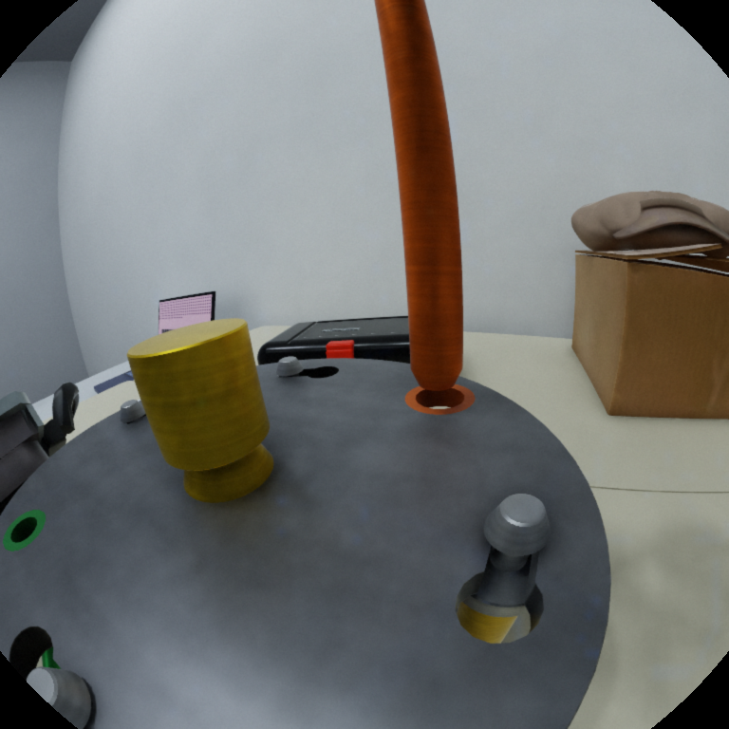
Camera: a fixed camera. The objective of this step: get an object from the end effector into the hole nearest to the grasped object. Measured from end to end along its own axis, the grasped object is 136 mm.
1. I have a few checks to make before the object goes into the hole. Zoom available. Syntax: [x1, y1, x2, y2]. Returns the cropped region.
[290, 220, 570, 500]
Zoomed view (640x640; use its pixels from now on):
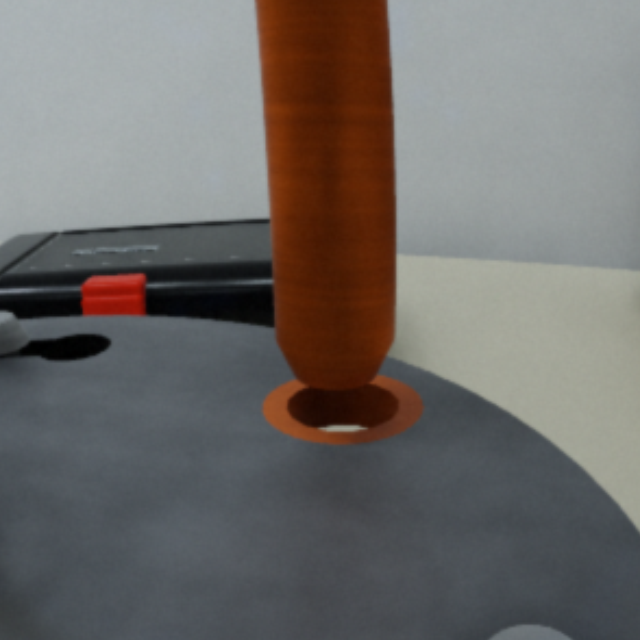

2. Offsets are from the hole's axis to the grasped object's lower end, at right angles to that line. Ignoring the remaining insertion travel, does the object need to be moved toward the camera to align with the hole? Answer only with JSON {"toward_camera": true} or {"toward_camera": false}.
{"toward_camera": false}

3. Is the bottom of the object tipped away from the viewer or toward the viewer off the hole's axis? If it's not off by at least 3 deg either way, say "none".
none

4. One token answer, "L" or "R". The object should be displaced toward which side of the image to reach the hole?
R
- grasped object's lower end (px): [335, 372]
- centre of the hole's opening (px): [342, 404]
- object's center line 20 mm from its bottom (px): [331, 175]
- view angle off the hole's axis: 64 deg
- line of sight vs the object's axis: 66 deg
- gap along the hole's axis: 6.2 mm
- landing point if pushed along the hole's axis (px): [335, 426]
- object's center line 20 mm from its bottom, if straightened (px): [328, 175]
